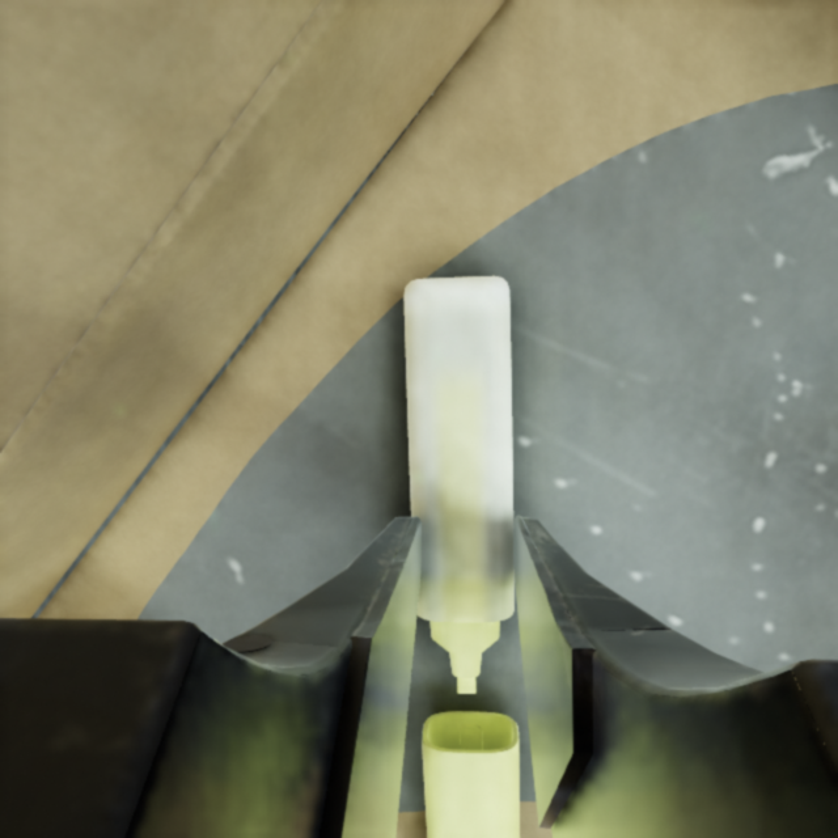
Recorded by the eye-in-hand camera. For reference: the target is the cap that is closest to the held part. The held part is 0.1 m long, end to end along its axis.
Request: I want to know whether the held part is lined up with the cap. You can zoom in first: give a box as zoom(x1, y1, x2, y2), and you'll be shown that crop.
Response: zoom(290, 520, 560, 790)
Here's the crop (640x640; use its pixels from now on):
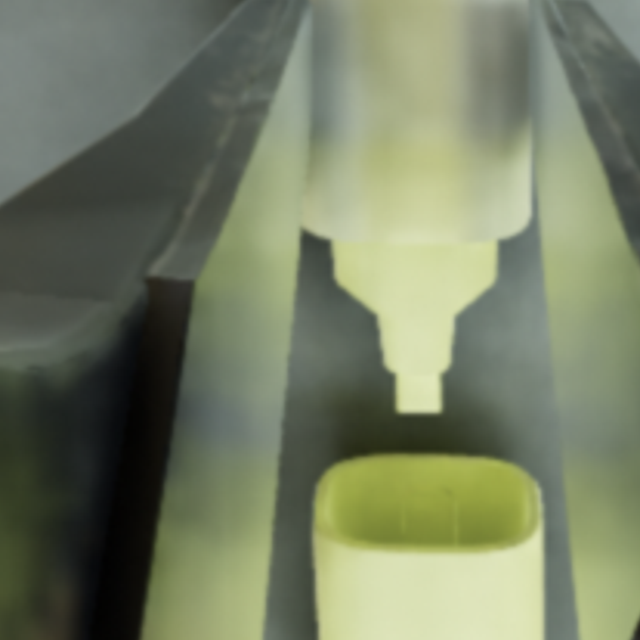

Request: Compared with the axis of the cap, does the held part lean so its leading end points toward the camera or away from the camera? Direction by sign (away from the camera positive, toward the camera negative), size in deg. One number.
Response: 1

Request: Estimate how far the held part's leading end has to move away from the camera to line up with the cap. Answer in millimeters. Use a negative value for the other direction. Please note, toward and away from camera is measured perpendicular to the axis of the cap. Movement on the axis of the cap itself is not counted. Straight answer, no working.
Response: -1.7

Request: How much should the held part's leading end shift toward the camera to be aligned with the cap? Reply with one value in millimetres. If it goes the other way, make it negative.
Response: 1.7

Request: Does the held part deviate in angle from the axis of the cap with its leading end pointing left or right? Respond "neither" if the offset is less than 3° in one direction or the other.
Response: neither

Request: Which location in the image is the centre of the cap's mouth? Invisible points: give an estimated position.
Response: (426, 501)

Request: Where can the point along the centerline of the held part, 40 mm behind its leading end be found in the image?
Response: (409, 46)

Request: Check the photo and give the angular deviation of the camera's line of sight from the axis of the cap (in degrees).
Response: 54°

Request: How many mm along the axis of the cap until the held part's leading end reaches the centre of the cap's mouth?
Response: 9.4 mm

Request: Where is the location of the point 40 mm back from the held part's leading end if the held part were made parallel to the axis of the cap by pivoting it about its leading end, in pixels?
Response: (406, 43)

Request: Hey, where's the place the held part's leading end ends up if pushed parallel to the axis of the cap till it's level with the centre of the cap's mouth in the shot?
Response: (421, 491)

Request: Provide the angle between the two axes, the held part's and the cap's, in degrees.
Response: 1°
